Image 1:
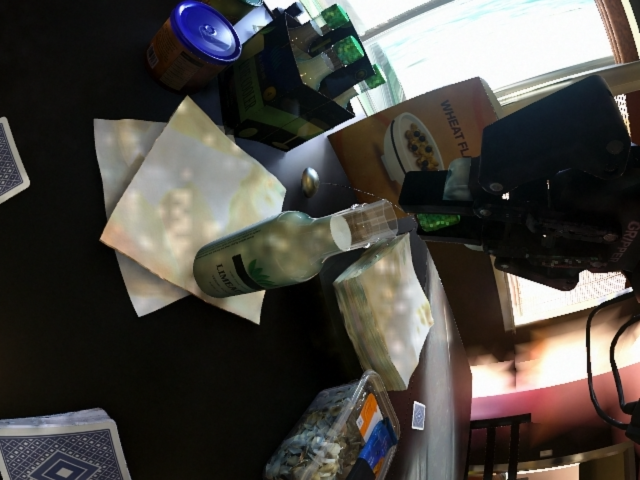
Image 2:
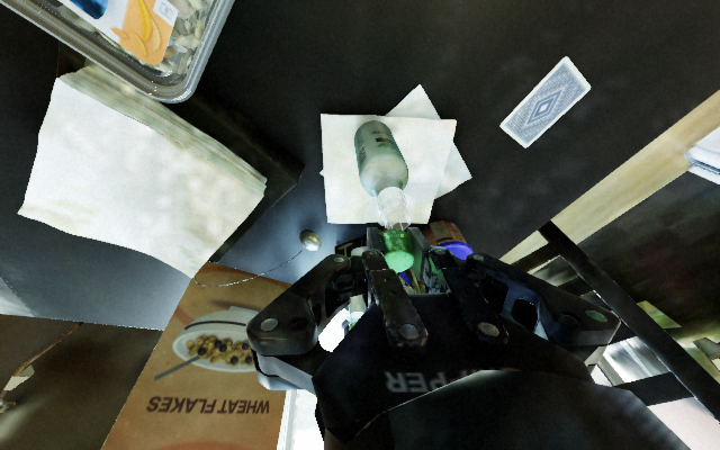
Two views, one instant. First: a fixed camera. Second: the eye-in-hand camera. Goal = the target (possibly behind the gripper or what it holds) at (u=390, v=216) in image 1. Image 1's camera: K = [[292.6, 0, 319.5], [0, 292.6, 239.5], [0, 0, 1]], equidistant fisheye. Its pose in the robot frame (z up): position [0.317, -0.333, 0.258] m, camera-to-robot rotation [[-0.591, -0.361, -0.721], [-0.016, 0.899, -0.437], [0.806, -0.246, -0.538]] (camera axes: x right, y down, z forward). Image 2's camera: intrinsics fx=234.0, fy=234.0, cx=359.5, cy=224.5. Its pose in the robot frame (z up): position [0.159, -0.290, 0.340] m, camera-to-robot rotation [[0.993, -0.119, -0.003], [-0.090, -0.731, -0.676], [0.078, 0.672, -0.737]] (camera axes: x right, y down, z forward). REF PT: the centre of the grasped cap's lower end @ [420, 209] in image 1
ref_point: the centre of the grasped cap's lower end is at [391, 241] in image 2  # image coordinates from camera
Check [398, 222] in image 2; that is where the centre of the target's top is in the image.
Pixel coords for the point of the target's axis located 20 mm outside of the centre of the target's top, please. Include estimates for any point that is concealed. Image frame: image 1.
[425, 206]

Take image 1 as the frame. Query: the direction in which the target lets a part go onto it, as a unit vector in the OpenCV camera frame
[-0.81, 0.25, 0.54]

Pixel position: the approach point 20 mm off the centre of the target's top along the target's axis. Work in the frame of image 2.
[404, 241]

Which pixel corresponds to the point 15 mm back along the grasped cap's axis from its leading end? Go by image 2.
[395, 256]

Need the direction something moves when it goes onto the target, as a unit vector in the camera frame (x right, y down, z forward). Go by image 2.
[-0.08, -0.67, 0.74]

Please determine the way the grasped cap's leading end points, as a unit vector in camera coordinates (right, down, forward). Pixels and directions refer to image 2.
[-0.06, -0.66, 0.75]

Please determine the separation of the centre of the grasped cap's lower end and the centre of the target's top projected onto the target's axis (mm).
15.1 mm

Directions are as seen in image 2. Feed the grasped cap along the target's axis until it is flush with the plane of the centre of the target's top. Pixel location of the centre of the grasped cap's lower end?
[388, 226]

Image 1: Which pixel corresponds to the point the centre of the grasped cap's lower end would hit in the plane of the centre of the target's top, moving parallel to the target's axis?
[395, 217]

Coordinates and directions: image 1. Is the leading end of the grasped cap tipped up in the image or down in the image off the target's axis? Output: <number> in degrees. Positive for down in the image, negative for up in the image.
-1

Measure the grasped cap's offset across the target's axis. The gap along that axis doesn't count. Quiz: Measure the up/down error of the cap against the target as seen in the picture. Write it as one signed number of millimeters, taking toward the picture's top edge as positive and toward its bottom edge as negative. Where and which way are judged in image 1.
-0.9 mm

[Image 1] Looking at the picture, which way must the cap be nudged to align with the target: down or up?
Up

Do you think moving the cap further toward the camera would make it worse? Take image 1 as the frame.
No

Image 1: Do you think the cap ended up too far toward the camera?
No

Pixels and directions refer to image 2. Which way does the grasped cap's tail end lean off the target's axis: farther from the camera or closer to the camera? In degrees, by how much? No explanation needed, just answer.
Closer, 1 degree

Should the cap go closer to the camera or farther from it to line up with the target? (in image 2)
Closer
